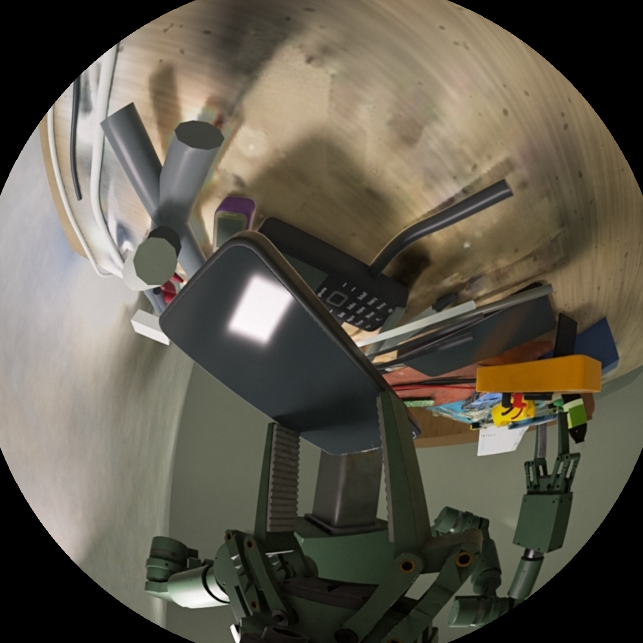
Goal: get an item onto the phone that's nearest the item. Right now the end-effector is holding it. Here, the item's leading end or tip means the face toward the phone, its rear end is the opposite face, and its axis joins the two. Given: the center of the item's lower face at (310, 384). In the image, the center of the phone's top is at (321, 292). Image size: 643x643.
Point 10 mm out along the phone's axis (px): (319, 303)
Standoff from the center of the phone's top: 64 mm
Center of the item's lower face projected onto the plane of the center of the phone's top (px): (324, 295)
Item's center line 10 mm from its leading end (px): (307, 399)

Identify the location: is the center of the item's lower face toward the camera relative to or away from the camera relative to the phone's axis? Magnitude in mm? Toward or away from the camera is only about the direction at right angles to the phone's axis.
Away, 3 mm

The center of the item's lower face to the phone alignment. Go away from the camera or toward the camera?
Toward

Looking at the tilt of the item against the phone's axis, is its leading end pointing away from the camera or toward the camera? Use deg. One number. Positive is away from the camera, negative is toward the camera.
19

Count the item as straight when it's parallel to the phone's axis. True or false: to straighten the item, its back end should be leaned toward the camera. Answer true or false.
false
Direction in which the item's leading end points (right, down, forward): [0.11, -0.62, 0.78]

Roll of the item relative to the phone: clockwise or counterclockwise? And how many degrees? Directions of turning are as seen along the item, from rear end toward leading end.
Clockwise, 22 degrees
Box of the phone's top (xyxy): [240, 234, 403, 331]
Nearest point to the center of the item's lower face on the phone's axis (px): (306, 382)
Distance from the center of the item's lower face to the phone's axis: 4 mm
